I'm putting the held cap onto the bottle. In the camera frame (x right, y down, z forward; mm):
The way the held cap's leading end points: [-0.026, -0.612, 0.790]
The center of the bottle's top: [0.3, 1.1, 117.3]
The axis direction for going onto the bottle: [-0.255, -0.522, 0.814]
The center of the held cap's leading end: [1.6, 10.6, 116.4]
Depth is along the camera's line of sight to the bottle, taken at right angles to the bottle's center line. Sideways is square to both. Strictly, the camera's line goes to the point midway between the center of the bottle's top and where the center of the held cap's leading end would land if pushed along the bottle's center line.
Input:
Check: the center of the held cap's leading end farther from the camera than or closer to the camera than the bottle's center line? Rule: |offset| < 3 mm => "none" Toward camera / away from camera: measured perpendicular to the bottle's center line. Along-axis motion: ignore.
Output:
Farther
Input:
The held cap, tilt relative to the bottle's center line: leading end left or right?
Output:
Right
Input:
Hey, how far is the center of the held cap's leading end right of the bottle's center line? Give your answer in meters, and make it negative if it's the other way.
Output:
-0.0028
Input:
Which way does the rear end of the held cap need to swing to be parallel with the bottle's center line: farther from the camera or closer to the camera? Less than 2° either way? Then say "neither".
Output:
neither
